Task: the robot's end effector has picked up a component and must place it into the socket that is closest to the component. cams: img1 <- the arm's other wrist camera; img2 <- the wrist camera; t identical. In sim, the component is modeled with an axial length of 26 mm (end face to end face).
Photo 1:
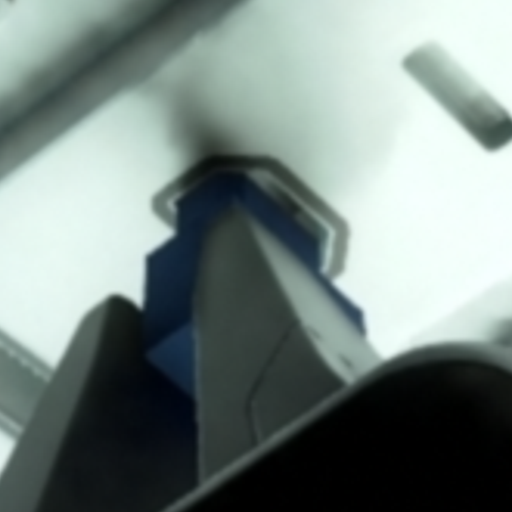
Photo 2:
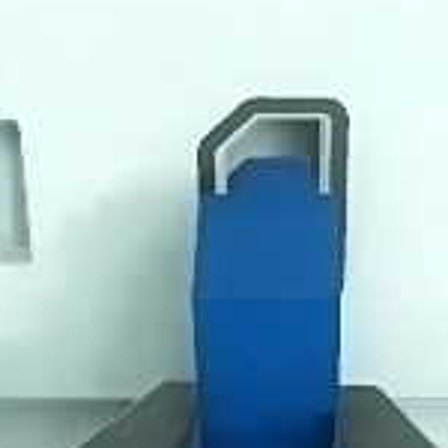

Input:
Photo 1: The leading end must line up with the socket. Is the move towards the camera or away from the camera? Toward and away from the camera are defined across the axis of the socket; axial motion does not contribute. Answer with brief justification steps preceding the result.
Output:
Photo 1: leading end at [254, 226], socket at [261, 227]
Photo 2: leading end at [269, 228], socket at [272, 204]
Let g be the gap along the axis, d the offset away from photo 1's camera, and s the offset to the right in photo 1
s ≈ -0.8 mm
In photo 1 it looks -0.2 mm out along the axis: 0.64 g + 0.77 d = -0.2
In photo 2 it looks 2.4 mm out along the axis: 0.47 g - 0.72 d - 0.51 s = 2.4
Solving: g = 1.7 mm, d = -1.7 mm
Final answer: Away
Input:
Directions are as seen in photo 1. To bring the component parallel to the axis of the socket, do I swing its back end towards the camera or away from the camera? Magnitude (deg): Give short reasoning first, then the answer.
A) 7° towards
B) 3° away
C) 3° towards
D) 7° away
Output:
Leading end at [254, 226]
10 mm back along its center line: [255, 283]
If it were straight, that would be at [260, 287]
The difference has a component of 4.5 px towards the camera
At about 7.15 px/mm, that's 4.5 / 7.15 = 0.6 mm
Its back end leans asin(0.6 / 10) = 3° that way, so its leading end points away from the camera
Final answer: B
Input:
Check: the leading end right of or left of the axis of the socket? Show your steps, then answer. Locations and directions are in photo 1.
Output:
Leading end at [254, 226], socket at [261, 227]
Gap along the axis ≈ 1.8 mm
Pushed straight in, it lands at [253, 216]
Its miss has a component of 6.9 px left
Scale that way ≈ 9.07 px/mm
Offset = 6.9 / 9.07 = 0.8 mm
Final answer: Left
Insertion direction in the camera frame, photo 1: [-0.07, -0.58, 0.81]
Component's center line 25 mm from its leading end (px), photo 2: [268, 389]
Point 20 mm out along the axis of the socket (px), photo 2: [272, 310]
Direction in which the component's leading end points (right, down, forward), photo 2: [0.03, -0.65, 0.76]
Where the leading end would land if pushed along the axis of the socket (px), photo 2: [269, 220]
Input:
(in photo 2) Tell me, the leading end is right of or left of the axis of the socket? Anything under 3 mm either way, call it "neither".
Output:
neither
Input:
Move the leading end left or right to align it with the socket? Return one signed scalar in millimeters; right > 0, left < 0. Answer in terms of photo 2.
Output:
0.3
